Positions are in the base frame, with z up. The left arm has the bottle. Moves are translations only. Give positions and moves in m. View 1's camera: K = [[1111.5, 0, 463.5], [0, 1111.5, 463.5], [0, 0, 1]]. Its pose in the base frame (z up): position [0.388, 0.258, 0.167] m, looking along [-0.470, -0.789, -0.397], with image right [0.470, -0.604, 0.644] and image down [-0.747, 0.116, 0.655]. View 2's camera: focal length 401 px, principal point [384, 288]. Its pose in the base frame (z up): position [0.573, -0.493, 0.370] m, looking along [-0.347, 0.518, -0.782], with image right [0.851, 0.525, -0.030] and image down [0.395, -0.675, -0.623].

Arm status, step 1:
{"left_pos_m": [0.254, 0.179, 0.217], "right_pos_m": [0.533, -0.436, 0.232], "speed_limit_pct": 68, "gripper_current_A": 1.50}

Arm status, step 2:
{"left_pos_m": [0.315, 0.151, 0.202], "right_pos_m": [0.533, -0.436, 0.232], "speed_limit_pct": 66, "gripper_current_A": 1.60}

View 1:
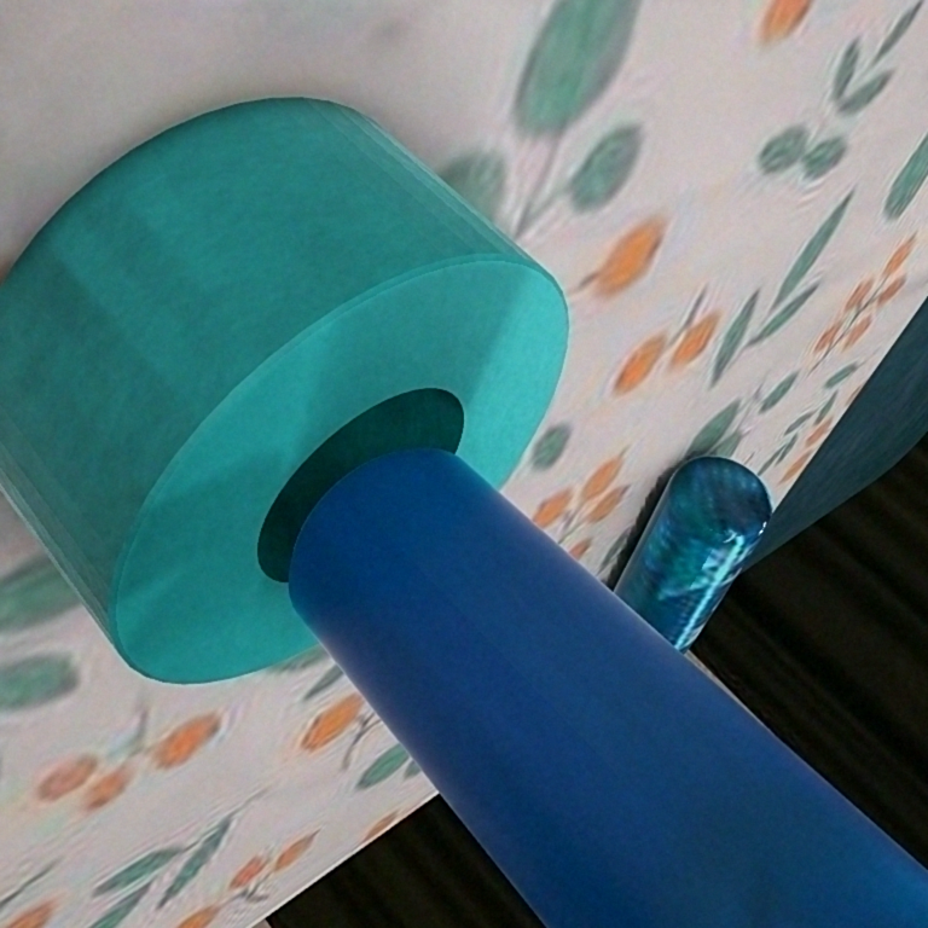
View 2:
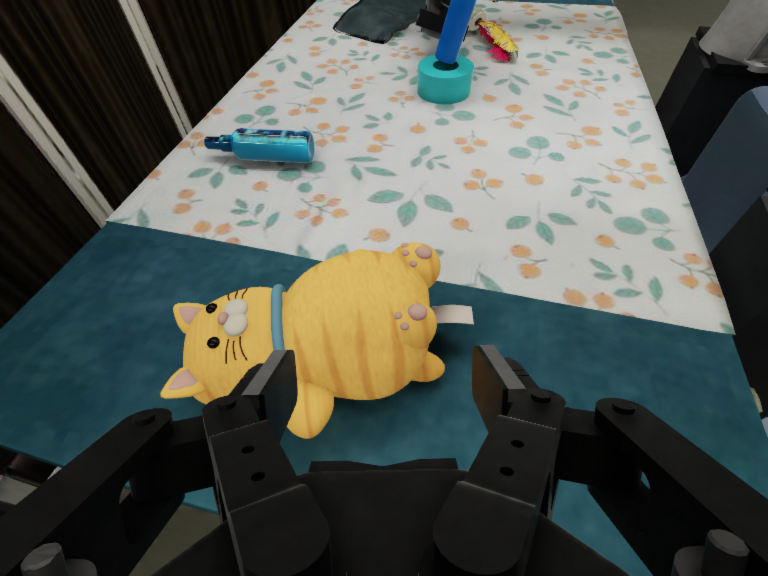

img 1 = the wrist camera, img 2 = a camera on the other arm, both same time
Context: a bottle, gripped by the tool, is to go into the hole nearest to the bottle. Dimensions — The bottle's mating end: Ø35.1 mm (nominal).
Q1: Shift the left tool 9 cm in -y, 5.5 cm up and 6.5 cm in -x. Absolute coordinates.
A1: [0.250, 0.061, 0.257]
